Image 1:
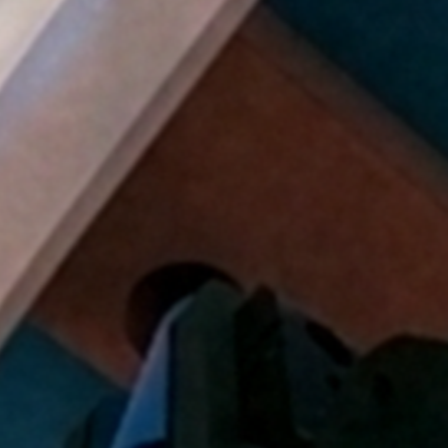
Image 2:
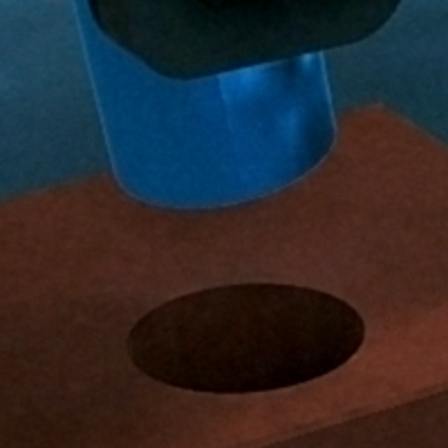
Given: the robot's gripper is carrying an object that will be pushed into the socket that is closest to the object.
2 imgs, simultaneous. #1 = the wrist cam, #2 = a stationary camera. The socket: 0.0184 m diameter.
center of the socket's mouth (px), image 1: (187, 320)
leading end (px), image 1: (222, 349)
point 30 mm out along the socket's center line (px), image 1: (179, 443)
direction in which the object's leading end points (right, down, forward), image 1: [0.18, -0.25, 0.95]
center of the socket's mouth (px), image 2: (245, 336)
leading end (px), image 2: (225, 153)
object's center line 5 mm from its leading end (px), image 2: (213, 95)
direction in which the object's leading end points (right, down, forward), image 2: [0.18, 0.82, 0.54]
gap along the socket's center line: 13 mm
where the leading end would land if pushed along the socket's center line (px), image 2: (237, 303)
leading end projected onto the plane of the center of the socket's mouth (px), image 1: (223, 302)
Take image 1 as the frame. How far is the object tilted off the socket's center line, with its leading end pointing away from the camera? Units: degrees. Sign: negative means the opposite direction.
4.2
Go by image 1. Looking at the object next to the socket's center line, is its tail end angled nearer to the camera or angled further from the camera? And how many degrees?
nearer, 4.2 degrees
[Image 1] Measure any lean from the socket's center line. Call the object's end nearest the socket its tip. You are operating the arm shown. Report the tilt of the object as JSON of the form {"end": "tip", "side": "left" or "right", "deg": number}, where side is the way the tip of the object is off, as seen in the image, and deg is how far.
{"end": "tip", "side": "right", "deg": 6.8}
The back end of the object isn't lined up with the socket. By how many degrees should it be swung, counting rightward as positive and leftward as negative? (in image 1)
+6.8°
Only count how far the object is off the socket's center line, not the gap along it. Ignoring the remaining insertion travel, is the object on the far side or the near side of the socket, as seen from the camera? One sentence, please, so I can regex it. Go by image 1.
It is on the near side.
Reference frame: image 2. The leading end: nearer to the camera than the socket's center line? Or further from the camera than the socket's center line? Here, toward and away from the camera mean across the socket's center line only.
further
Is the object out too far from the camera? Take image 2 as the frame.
Yes
